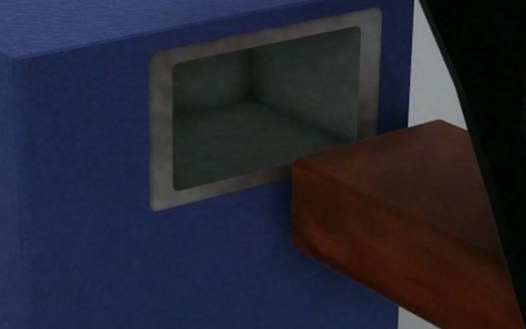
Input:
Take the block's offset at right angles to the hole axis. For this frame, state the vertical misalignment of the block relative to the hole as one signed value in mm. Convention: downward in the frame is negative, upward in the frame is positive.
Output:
-3.8 mm

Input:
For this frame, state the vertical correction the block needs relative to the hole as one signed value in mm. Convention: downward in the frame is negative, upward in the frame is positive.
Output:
+3.8 mm

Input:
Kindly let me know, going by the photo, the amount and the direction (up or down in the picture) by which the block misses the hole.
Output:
Down, 3.8 mm

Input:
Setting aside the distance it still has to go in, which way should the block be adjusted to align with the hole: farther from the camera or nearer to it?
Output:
Nearer
